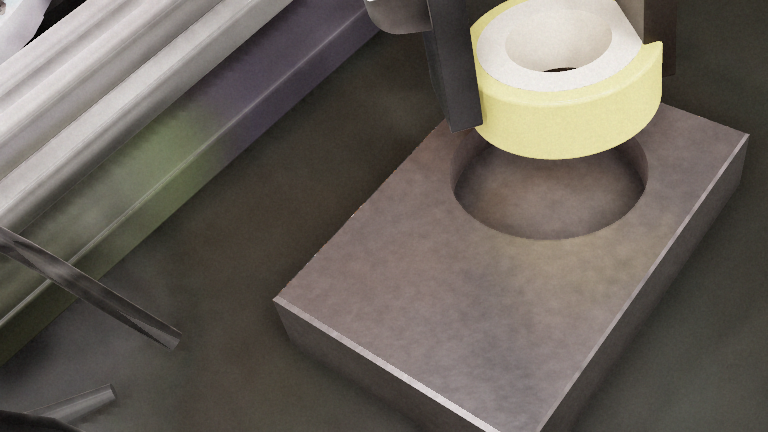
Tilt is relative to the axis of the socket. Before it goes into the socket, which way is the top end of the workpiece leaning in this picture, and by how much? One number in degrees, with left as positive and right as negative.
4.4°
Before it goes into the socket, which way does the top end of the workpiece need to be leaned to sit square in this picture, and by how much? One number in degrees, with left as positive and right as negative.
-4.4°
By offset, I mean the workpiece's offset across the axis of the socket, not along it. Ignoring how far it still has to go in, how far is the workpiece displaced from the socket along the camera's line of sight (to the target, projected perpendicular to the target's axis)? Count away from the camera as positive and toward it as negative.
+9.7 mm
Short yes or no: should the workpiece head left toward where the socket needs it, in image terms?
Yes
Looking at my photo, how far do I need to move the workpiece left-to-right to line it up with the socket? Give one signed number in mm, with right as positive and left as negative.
-3.9 mm
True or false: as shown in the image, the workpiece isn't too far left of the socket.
True
